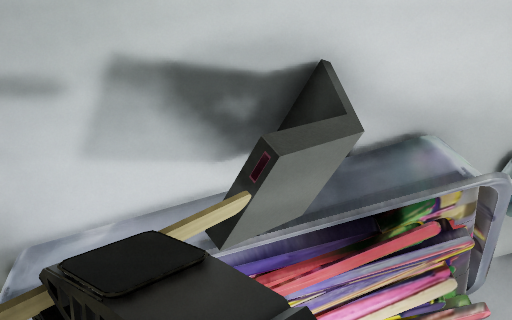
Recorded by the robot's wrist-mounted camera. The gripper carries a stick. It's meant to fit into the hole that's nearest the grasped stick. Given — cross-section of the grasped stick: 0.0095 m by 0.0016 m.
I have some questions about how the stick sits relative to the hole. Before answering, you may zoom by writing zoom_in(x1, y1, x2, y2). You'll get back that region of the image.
zoom_in(160, 90, 320, 250)
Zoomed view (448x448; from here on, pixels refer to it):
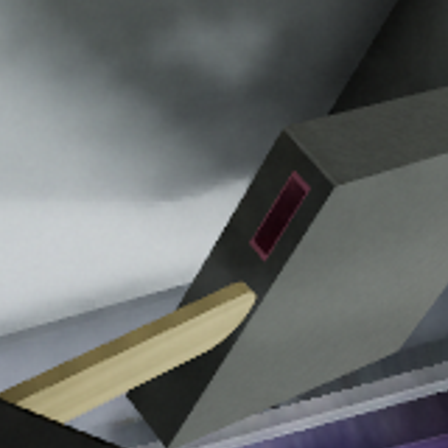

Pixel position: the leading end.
[244, 306]

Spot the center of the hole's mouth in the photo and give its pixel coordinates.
[279, 216]

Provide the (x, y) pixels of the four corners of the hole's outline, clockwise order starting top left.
[292, 176], [306, 192], [266, 255], [253, 239]

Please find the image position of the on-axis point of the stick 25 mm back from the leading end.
[78, 386]

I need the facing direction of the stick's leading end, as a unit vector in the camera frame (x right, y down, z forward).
[0.62, -0.26, 0.74]

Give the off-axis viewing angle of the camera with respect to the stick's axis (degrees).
45.0 degrees

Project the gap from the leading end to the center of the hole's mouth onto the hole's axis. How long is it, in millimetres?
8.1 mm

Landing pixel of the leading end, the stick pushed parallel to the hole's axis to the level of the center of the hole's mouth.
[293, 288]

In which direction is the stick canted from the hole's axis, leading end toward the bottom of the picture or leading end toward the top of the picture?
up

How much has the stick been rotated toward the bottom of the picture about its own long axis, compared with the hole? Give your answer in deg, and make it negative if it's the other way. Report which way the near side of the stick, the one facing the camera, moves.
0.8

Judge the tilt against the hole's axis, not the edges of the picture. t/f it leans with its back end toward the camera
true
